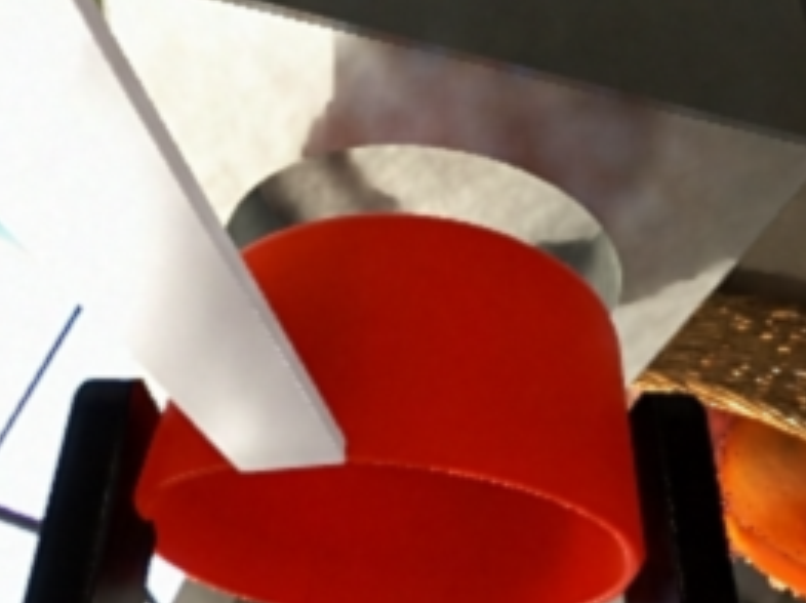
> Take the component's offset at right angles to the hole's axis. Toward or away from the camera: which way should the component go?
Away from the camera
